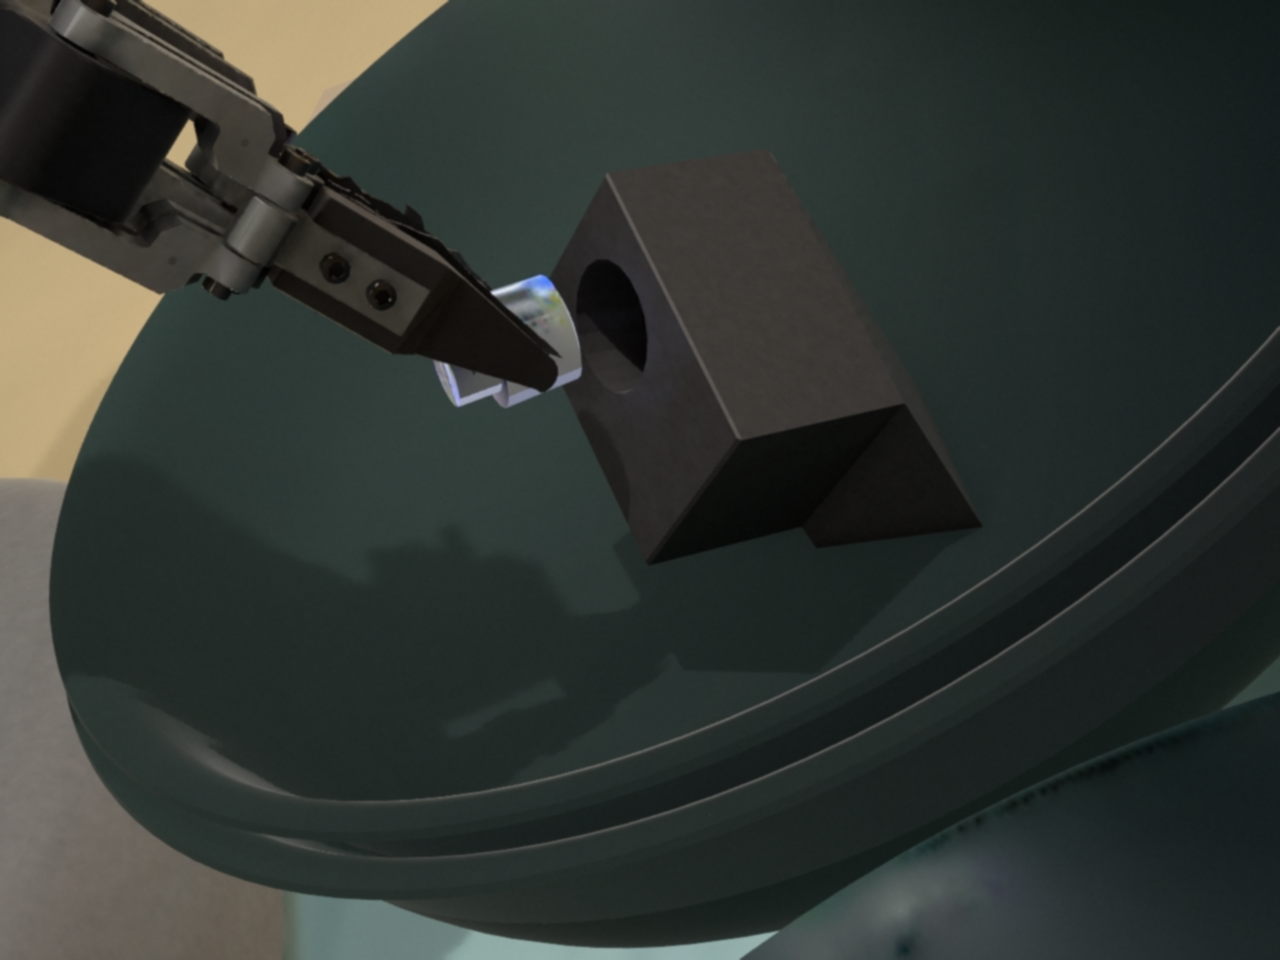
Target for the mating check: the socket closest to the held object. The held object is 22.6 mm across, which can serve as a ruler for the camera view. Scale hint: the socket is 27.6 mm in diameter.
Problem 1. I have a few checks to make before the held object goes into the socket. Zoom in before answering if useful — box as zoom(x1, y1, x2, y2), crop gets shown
zoom(340, 170, 680, 510)
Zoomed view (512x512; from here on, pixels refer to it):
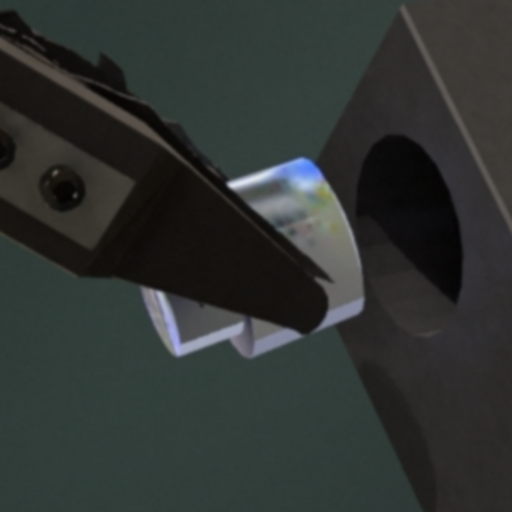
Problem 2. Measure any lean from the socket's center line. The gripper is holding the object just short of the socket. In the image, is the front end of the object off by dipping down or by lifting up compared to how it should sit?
up
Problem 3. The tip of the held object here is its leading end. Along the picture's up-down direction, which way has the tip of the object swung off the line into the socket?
Upward
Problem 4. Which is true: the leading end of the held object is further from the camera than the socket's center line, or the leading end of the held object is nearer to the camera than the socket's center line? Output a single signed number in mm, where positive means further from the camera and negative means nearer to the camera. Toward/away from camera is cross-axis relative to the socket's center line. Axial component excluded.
-0.6
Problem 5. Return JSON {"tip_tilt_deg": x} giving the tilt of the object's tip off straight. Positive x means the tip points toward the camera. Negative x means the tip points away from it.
{"tip_tilt_deg": 14}
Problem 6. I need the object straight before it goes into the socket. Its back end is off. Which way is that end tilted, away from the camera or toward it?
Away from the camera.
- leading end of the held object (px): [336, 233]
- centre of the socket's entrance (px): [408, 236]
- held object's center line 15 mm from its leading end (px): [233, 271]
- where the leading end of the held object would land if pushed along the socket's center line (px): [407, 220]
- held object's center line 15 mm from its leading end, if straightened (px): [237, 252]
